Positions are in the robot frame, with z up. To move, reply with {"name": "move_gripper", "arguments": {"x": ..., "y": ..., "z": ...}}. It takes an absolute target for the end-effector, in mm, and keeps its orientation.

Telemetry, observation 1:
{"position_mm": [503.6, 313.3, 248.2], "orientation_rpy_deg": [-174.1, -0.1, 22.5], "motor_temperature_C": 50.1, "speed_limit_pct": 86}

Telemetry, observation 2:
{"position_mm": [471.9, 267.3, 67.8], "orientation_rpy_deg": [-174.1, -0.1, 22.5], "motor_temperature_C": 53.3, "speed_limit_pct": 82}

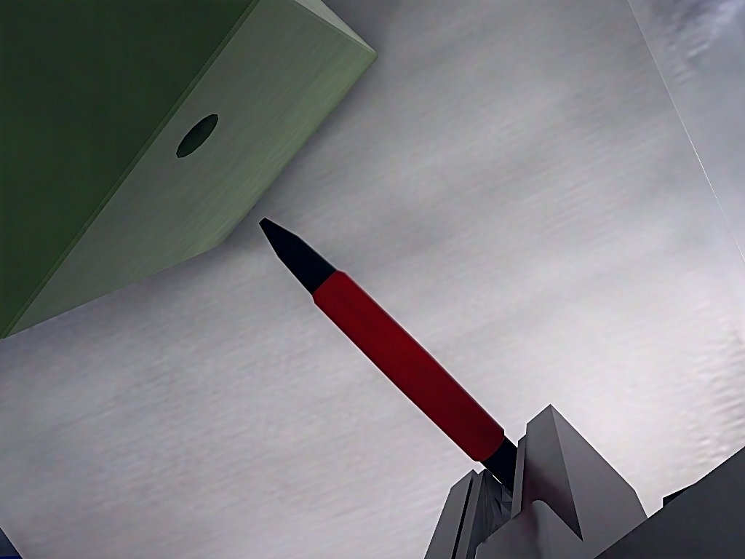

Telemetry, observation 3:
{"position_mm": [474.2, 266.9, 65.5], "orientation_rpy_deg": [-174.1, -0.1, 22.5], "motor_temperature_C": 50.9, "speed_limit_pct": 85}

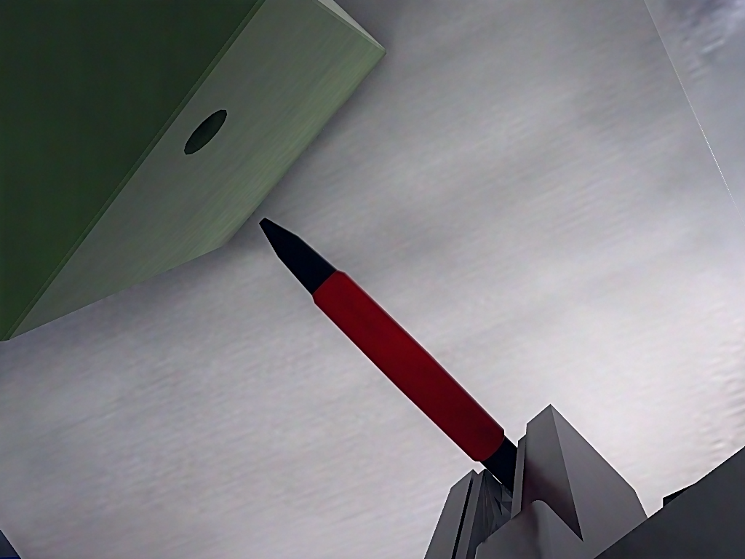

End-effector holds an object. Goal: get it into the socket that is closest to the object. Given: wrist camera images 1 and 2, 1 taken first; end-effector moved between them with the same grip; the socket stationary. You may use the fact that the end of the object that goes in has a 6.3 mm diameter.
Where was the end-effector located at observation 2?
[471.9, 267.3, 67.8]

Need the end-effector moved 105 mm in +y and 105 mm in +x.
{"name": "move_gripper", "arguments": {"x": 579.2, "y": 371.9, "z": 65.5}}
